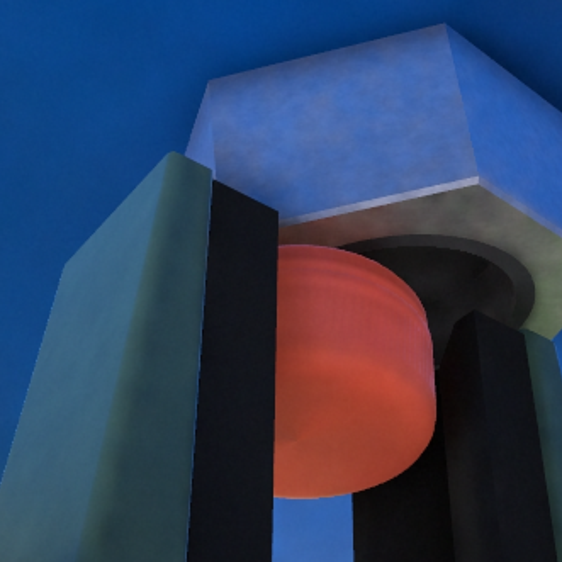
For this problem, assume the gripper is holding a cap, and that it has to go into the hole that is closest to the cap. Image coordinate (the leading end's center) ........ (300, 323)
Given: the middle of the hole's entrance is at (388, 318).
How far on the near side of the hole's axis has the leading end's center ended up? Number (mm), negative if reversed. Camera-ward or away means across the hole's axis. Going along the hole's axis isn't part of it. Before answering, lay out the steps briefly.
Leading end at (300, 323), hole at (388, 318)
Gap along the axis ≈ 3.7 mm
Pushed straight in, it lands at (297, 293)
Its miss has a component of 36.1 px to the near side
Scale that way ≈ 4.43 px/mm
Offset = 36.1 / 4.43 = 8.1 mm
Answer: +8.1
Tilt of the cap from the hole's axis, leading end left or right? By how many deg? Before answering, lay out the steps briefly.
Leading end at (300, 323)
10 mm back along its center line: (298, 399)
If it were straight, that would be at (309, 405)
The difference has a component of 10.0 px left
At about 9.59 px/mm, that's 10.0 / 9.59 = 1.0 mm
Its tail end leans asin(1.0 / 10) = 6° that way, so its leading end points right
Answer: 6 degrees right
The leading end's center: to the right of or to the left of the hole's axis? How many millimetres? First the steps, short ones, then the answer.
Leading end at (300, 323), hole at (388, 318)
Gap along the axis ≈ 3.7 mm
Pushed straight in, it lands at (297, 293)
Its miss has a component of 86.8 px left
Scale that way ≈ 8.8 px/mm
Offset = 86.8 / 8.8 = 9.9 mm
Answer: 9.9 mm left
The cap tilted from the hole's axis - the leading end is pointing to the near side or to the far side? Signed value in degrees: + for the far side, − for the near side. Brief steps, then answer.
Leading end at (300, 323)
10 mm back along its center line: (298, 399)
If it were straight, that would be at (309, 405)
The difference has a component of 5.9 px to the near side
At about 4.23 px/mm, that's 5.9 / 4.23 = 1.4 mm
Its tail end leans asin(1.4 / 10) = 8° that way, so its leading end points to the far side
Answer: +8
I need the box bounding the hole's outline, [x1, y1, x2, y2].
[260, 246, 515, 377]
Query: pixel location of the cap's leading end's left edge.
(176, 329)
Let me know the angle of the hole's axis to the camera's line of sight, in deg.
61
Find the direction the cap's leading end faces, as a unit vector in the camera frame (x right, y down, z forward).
[0.02, -0.77, 0.64]
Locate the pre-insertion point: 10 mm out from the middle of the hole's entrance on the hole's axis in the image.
(400, 395)
